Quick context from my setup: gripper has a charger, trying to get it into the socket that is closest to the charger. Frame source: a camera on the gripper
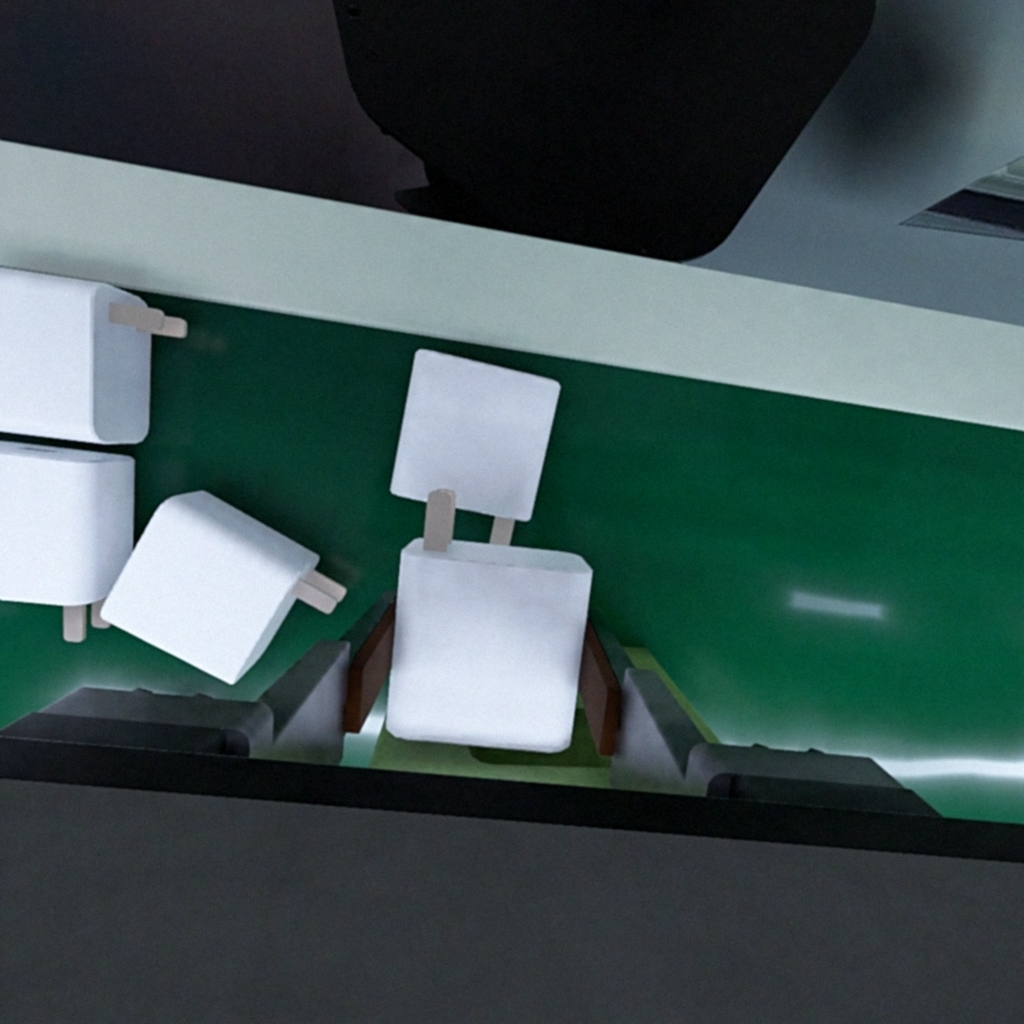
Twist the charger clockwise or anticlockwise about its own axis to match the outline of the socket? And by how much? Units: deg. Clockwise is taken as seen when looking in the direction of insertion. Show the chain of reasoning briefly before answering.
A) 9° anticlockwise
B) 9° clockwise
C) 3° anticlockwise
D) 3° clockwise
Across its leading end, its midline runs from (392, 711) to (566, 728)
Matched to the socket, that would run from (391, 714) to (565, 725)
So it's rolled about 3° clockwise
Answer: C

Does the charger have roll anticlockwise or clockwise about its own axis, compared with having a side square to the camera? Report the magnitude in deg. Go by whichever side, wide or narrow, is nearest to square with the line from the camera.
Anticlockwise, 1°

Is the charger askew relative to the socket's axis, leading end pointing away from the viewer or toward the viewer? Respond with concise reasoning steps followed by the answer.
If it were straight, the charger would be seen about 58° from end-on
It's seen about 61° from end-on
Its back end leans 61 - 58 = 3° away from the viewer, so its leading end points toward the viewer
Answer: Toward

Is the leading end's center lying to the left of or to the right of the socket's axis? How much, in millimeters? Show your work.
Leading end at (479, 720), socket at (556, 733)
Gap along the axis ≈ 3.0 mm
Pushed straight in, it lands at (479, 729)
Its miss has a component of 77.7 px to the left
Scale that way ≈ 3.42 px/mm
Offset = 77.7 / 3.42 = 22.7 mm
Answer: Left, 22.7 mm

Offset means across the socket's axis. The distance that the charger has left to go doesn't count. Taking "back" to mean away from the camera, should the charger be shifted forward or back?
back

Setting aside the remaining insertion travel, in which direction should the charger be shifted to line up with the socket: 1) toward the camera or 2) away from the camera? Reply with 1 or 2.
2

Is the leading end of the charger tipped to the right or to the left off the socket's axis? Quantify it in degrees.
Left, 1°
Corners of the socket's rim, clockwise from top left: (469, 703), (627, 710), (660, 769), (467, 764)
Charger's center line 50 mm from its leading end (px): (498, 551)
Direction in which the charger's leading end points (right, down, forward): [-0.11, 0.99, 0.09]
